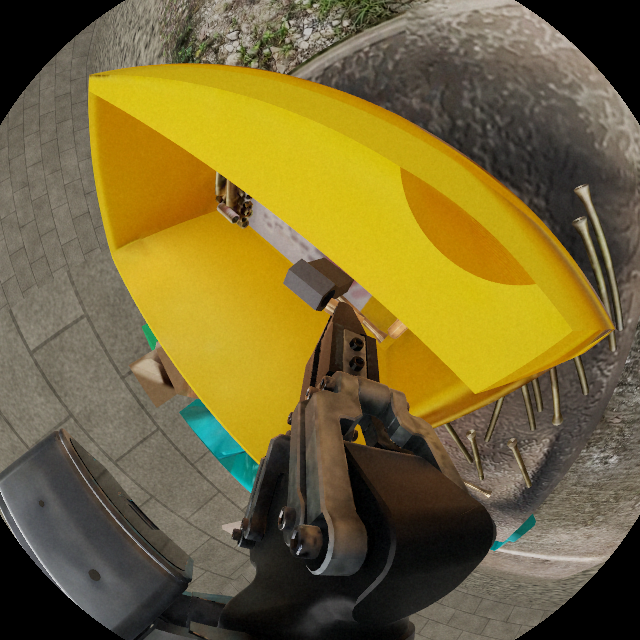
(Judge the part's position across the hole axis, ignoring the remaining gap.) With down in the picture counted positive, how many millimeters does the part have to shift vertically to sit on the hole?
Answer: -2 mm

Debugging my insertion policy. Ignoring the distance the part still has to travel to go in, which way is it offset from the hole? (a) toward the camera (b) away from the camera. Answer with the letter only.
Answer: a

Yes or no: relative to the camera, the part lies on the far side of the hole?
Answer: No

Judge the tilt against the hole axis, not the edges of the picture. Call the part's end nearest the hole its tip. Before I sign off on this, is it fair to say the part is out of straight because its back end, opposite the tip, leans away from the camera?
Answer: Yes

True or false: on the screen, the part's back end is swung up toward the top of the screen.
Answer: True
